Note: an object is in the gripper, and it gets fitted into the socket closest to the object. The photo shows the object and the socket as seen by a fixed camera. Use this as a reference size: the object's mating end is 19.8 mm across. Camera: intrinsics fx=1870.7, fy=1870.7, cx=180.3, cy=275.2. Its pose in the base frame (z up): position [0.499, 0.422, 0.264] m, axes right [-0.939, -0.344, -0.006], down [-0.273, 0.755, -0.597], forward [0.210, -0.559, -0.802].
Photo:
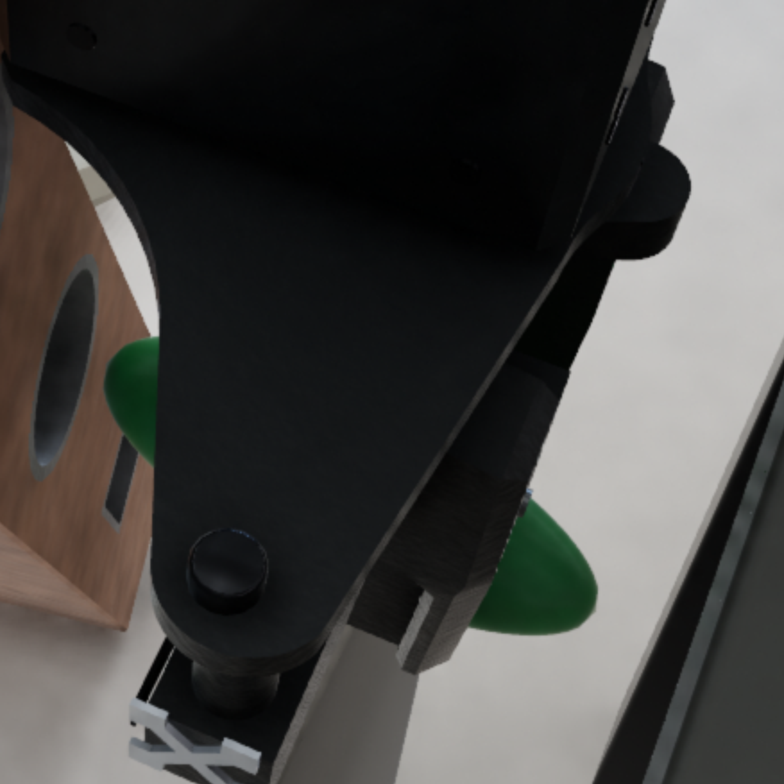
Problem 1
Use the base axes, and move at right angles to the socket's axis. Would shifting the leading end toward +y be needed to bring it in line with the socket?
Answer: Yes
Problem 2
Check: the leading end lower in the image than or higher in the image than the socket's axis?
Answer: Higher
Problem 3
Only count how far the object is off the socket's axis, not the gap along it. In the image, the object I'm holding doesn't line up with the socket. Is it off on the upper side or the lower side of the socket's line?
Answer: upper
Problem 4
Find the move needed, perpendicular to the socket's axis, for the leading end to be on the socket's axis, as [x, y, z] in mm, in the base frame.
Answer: [-0.1, 0.8, -1.4]
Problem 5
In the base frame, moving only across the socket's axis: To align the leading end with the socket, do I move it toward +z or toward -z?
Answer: -z
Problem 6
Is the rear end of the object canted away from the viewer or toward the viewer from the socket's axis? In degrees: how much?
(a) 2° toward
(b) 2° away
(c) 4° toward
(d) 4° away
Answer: d
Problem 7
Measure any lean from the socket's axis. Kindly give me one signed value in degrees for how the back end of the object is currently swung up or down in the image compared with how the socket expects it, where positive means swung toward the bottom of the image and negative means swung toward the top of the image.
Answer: +14°
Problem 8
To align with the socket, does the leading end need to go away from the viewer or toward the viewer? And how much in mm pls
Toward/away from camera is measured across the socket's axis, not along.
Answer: 0.8 mm away
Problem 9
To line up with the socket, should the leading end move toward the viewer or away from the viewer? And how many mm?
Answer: 0.8 mm away
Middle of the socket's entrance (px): (65, 367)
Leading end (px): (106, 363)
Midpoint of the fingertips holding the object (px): (374, 510)
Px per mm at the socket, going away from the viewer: 1.9
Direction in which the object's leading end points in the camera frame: [-0.89, -0.45, 0.10]
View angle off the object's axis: 83°
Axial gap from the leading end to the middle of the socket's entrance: 4.5 mm
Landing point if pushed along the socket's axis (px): (67, 354)
